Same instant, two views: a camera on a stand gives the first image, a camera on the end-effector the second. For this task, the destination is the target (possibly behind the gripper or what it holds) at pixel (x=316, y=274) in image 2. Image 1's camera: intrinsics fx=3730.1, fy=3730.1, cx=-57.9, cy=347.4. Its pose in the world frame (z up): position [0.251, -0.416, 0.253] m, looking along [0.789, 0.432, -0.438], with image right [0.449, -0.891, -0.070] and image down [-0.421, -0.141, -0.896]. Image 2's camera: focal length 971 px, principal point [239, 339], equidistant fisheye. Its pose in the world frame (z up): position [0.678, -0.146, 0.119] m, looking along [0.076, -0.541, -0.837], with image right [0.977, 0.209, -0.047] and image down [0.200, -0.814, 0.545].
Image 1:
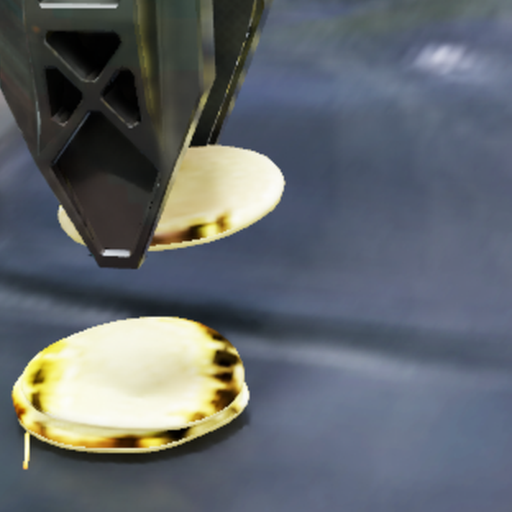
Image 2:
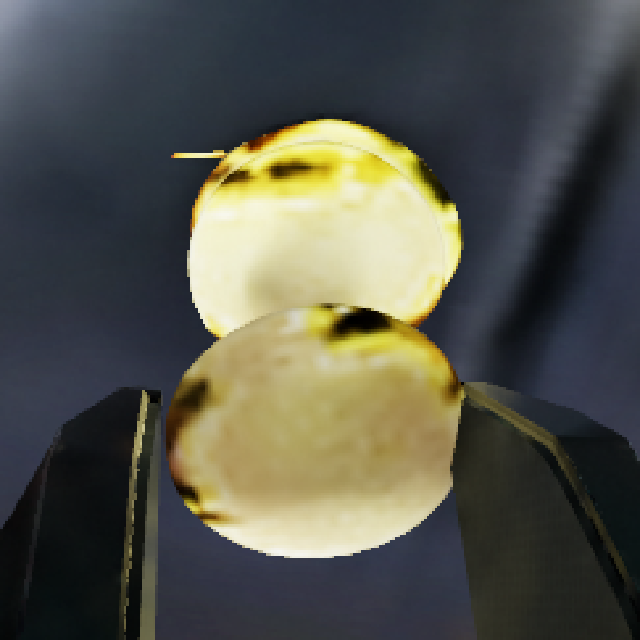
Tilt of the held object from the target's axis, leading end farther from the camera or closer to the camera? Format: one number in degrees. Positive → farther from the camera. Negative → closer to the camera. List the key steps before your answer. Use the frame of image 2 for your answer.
Leading end at [320, 432]
10 mm back along its center line: [321, 482]
If it were straight, that would be at [321, 491]
The difference has a component of 8.5 px closer to the camera
At about 7.14 px/mm, that's 8.5 / 7.14 = 1.2 mm
Its tail end leans asin(1.2 / 10) = 7° that way, so its leading end points farther from the camera
Final answer: +7
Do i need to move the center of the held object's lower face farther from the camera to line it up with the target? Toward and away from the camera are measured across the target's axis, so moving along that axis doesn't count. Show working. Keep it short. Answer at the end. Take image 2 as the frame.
Image 2: leading end at [320, 432], target at [316, 274]
Image 1: leading end at [173, 208], target at [139, 365]
Let g be the gap along the axis, d the offset away from image 2's camera, and s the offset to the right in image 2
s ≈ -0.4 mm
In image 2 it looks 17.7 mm out along the axis: 0.49 g + 0.87 d = 17.7
In image 1 it looks 22.2 mm out along the axis: 0.9 g - 0.07 d + 0.44 s = 22.2
Solving: g = 25.3 mm, d = 6.1 mm
Final answer: no
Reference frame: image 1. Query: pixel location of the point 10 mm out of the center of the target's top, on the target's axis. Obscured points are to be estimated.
[136, 304]
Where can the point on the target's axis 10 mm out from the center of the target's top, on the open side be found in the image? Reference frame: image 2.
[318, 314]
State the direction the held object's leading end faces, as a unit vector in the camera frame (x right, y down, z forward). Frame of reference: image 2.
[0.06, -0.44, 0.90]
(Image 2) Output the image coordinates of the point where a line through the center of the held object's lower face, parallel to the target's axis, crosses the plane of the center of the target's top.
[315, 314]
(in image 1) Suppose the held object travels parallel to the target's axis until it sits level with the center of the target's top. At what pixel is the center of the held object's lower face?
[180, 367]
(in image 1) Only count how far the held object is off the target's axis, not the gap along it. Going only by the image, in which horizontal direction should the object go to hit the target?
Leftward
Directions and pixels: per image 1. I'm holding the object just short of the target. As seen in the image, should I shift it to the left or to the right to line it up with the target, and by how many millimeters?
To the left, 6.0 mm
